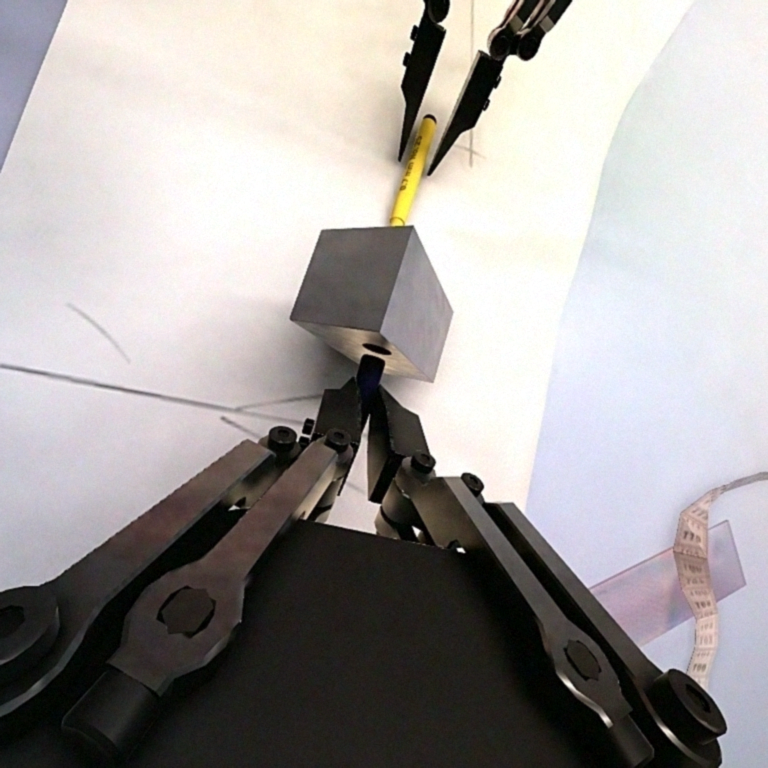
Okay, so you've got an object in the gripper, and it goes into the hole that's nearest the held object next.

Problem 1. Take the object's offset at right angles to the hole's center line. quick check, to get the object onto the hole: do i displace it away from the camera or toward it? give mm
toward the camera, 8 mm

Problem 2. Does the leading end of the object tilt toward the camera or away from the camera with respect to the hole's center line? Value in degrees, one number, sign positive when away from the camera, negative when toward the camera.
0

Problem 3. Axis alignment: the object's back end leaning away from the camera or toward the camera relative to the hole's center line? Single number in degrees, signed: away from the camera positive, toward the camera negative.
0

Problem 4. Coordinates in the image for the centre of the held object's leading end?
(374, 358)

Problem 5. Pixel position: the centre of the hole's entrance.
(376, 349)

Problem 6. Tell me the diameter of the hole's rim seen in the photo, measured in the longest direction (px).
31 px

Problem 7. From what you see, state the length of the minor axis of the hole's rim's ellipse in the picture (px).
7 px

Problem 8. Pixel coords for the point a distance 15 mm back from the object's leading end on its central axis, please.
(364, 390)

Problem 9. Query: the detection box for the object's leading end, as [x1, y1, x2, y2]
[362, 353, 386, 362]

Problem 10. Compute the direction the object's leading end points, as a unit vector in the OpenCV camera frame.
[0.28, -0.95, 0.13]

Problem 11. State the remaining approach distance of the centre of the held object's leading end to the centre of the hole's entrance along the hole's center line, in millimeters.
2 mm

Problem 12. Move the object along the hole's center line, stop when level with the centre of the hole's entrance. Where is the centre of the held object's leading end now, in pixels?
(375, 353)

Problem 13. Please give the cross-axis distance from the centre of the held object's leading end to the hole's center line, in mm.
8 mm
